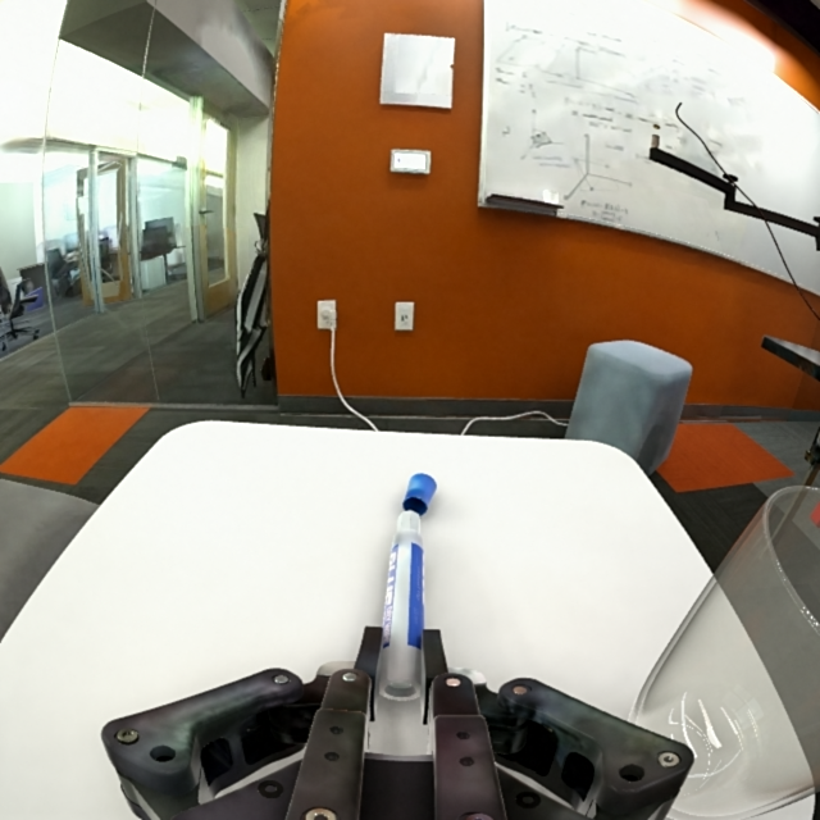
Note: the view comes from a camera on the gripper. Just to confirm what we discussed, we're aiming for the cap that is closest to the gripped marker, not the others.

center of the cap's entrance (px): [414, 506]
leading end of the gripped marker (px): [409, 519]
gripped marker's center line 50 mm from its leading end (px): [405, 580]
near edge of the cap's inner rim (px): [418, 498]
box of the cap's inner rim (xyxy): [403, 497, 426, 515]
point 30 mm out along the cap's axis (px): [402, 538]
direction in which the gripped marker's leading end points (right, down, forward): [0.03, -0.36, 0.93]
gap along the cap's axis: 17.1 mm
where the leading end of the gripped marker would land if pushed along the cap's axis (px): [415, 501]
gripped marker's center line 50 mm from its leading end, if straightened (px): [384, 583]
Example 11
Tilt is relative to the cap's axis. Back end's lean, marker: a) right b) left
a
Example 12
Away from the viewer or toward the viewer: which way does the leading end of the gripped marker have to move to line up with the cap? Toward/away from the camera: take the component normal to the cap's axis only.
away
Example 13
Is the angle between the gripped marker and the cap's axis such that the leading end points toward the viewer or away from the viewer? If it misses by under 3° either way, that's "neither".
away
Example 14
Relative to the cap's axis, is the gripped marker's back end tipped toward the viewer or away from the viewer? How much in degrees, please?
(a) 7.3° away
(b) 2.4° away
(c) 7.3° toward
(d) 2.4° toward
c
